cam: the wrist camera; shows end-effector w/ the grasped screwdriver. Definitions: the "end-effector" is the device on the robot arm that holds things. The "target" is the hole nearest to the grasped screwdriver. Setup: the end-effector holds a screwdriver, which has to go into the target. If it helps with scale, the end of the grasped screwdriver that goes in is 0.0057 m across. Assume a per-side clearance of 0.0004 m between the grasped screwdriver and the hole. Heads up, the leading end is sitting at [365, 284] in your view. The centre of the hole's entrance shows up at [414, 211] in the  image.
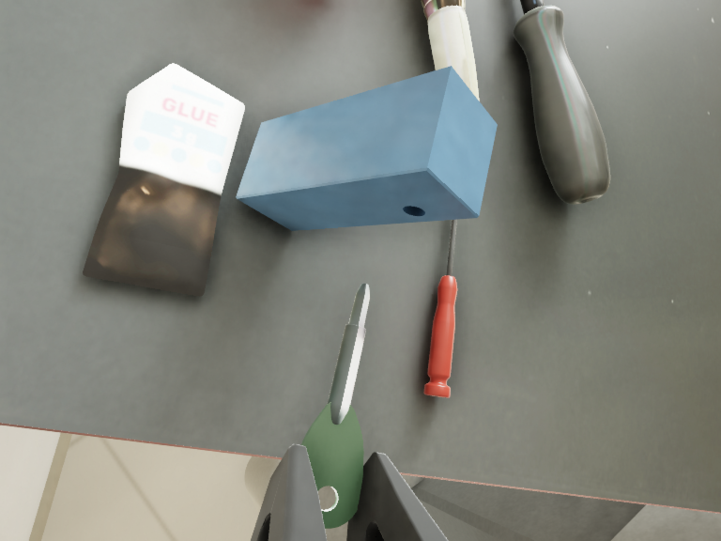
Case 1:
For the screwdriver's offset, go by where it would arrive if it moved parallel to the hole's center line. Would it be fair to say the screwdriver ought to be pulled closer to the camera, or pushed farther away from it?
pulled

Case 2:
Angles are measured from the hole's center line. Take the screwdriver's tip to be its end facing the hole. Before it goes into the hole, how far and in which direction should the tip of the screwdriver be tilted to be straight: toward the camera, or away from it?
5° toward the camera

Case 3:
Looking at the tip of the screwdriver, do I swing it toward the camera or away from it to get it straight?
Toward

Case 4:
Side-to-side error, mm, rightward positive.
-8 mm

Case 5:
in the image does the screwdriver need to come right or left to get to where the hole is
right

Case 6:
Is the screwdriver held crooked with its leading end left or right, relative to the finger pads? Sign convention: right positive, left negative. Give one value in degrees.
+1

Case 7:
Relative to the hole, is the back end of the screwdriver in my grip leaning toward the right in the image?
Yes

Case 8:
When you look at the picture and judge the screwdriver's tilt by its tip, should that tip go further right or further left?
The tip should go further right.

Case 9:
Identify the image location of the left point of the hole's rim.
[402, 208]

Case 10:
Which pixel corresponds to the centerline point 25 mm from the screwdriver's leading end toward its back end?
[345, 373]

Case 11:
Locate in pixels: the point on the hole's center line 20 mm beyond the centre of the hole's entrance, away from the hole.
[398, 277]

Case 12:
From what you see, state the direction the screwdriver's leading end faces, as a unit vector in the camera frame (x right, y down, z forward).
[0.21, -0.91, 0.36]

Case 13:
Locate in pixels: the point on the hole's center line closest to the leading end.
[395, 289]
